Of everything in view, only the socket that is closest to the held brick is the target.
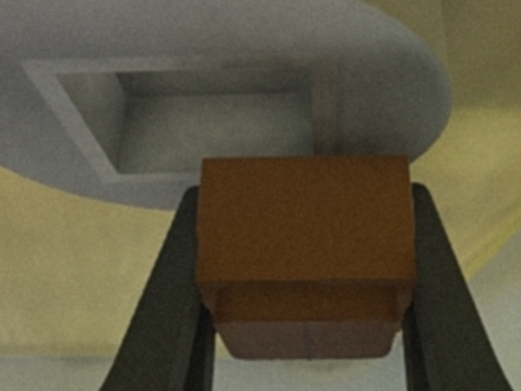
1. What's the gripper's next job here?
Move the held brick 16.9 mm left and 20.9 mm closer to the camera. Then guide it straight in.

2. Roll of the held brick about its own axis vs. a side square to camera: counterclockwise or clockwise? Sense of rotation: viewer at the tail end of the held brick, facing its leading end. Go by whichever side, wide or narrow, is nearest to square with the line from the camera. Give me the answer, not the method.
counterclockwise

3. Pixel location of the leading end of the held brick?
(308, 197)

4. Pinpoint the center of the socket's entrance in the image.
(201, 127)

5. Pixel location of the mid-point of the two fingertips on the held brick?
(307, 197)

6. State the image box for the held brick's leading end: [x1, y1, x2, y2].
[201, 154, 409, 231]

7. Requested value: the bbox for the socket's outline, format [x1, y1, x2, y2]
[53, 66, 314, 174]

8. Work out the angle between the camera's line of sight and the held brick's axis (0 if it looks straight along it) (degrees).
67

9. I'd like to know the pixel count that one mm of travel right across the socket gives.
6.9

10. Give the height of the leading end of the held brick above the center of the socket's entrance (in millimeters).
2.7

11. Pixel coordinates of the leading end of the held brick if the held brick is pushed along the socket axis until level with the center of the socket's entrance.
(307, 182)
